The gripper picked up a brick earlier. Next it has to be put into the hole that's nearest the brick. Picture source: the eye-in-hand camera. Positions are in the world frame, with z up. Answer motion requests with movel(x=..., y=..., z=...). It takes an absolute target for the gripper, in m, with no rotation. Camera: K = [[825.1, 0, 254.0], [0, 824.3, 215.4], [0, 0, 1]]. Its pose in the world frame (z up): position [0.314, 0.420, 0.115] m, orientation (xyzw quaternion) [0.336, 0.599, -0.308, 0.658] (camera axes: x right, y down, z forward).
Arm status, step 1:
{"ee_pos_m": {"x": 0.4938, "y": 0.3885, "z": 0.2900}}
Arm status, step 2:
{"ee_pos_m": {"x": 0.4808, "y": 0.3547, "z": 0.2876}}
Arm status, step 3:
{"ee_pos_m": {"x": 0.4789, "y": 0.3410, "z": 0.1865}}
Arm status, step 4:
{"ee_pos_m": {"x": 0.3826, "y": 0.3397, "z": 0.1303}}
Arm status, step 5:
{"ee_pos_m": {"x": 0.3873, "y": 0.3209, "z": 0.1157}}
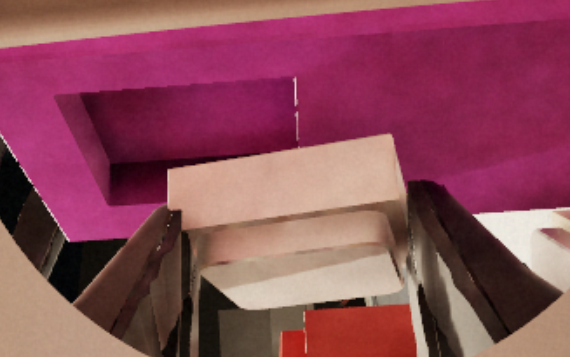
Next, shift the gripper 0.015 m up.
movel(x=0.3873, y=0.3209, z=0.1307)
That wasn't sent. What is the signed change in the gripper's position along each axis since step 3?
{"x": -0.0916, "y": -0.0201, "z": -0.0708}
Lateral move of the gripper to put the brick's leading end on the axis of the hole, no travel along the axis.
movel(x=0.3826, y=0.3233, z=0.1318)
